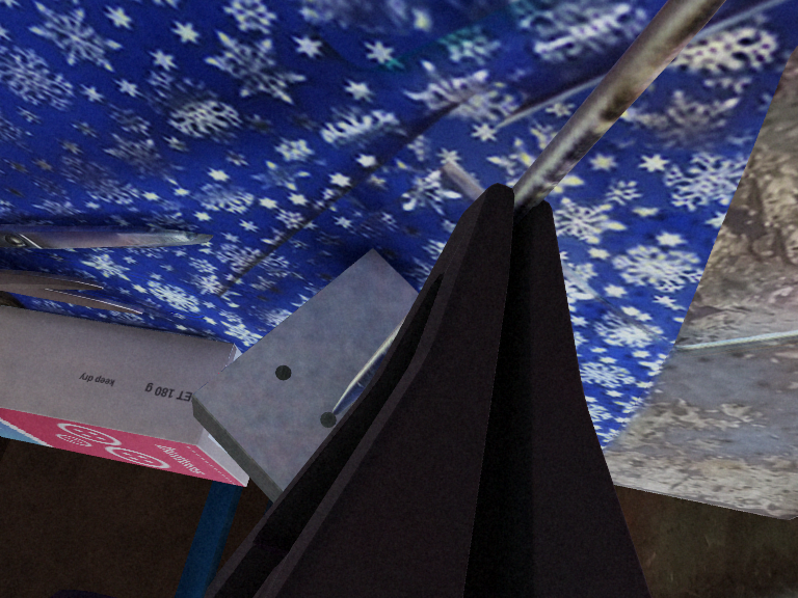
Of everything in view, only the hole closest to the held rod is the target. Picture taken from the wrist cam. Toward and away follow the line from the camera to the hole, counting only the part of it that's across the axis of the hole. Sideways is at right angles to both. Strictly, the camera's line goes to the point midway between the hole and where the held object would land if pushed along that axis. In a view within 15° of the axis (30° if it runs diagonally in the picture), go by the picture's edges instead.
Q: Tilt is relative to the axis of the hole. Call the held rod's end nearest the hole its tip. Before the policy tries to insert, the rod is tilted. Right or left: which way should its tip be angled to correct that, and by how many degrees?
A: Right, 3 degrees
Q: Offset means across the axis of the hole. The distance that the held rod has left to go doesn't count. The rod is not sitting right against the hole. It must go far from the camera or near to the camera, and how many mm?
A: Near to the camera, by 2 mm.
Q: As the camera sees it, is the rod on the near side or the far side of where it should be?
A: the far side
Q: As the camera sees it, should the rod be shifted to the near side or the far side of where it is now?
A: the near side
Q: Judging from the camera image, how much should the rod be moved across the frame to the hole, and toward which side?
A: 1 mm toward the left
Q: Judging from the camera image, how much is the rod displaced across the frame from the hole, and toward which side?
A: 1 mm toward the right
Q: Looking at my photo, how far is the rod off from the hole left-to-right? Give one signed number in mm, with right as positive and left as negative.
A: +1 mm
